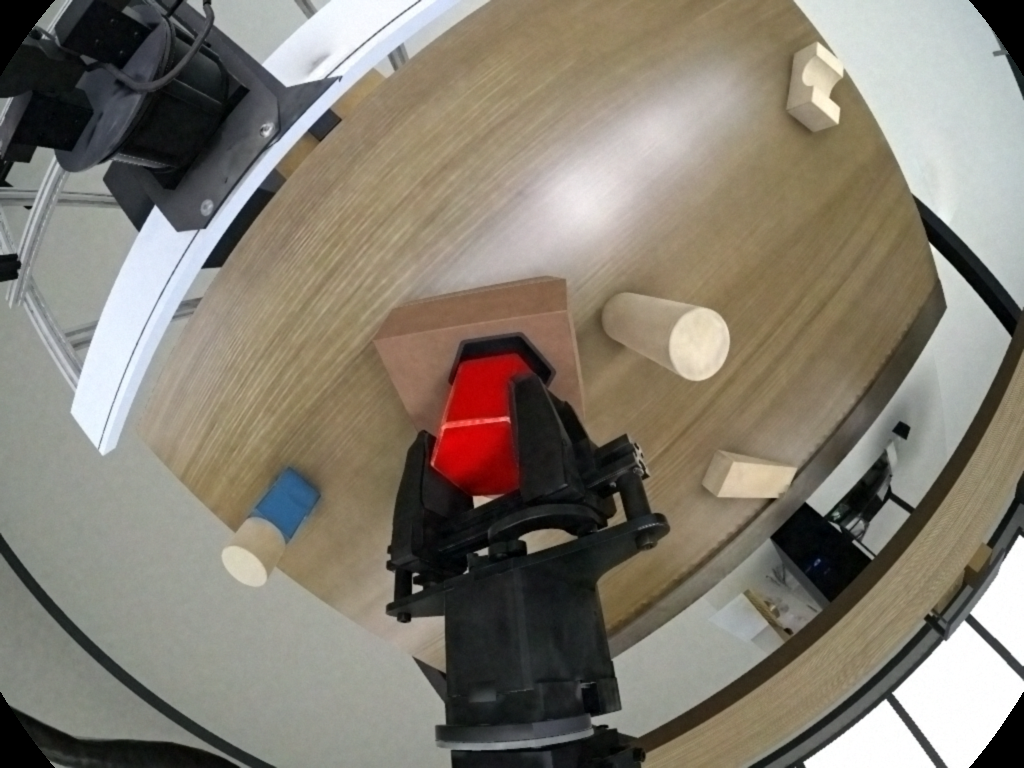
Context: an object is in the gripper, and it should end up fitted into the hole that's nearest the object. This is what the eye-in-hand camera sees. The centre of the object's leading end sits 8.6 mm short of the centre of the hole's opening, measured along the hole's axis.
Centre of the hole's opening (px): (501, 376)
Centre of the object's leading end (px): (497, 393)
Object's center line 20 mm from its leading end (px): (492, 424)
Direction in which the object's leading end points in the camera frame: [0.07, -0.57, 0.82]
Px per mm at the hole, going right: 2.3
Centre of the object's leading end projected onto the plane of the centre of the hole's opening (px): (499, 380)
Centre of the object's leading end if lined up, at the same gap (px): (498, 389)
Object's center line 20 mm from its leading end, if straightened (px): (491, 427)

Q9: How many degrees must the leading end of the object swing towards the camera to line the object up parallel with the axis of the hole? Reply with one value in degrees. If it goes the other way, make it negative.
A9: 5

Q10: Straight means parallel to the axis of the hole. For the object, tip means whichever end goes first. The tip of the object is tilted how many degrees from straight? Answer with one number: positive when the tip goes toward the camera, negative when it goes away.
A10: -5°

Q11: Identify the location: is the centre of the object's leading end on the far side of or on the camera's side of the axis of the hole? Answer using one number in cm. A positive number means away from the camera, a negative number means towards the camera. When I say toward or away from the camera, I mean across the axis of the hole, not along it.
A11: 0.2

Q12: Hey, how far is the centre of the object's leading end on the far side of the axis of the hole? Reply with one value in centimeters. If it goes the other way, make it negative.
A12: 0.2
